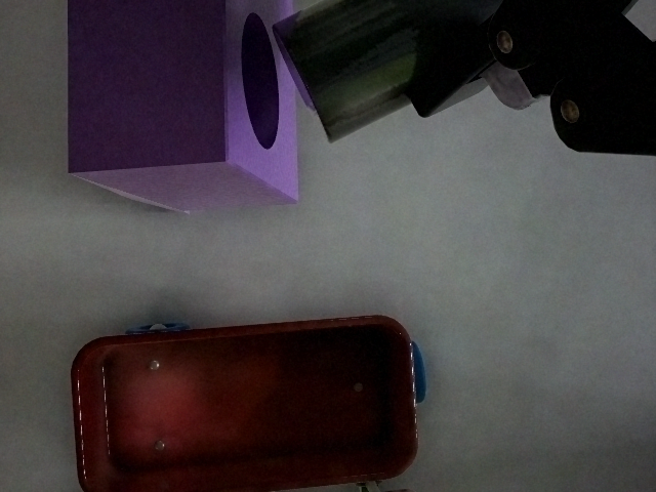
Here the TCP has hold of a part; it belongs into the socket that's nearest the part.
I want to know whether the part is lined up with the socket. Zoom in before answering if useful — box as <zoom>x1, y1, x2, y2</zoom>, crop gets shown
<zoom>130, 0, 490, 360</zoom>
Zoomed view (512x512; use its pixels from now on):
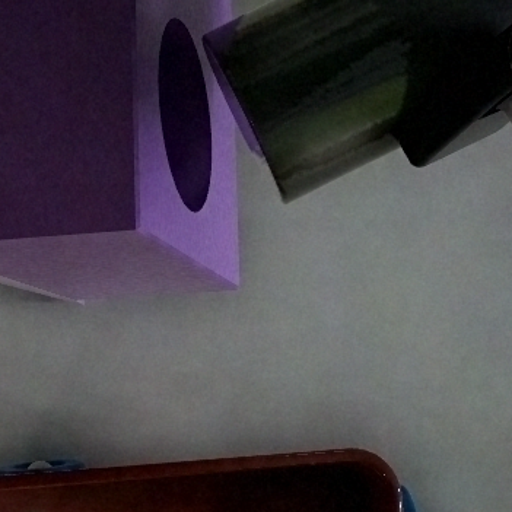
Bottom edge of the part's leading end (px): (282, 206)
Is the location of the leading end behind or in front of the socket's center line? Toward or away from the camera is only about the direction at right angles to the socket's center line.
In front
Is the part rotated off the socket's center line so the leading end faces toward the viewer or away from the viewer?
Toward
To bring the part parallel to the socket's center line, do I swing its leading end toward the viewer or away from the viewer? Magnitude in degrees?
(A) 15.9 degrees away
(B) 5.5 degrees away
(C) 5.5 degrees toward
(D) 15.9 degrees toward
A
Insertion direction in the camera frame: [-0.98, 0.05, 0.19]
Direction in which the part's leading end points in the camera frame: [-0.89, 0.45, 0.00]
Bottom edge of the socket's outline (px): (197, 211)
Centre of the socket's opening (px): (187, 117)
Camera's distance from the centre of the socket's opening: 19.0 cm
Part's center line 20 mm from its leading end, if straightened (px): (355, 112)
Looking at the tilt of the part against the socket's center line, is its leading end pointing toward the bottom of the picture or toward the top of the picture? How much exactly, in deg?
20.8 degrees down
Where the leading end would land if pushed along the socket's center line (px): (184, 128)
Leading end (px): (242, 123)
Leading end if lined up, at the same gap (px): (244, 111)
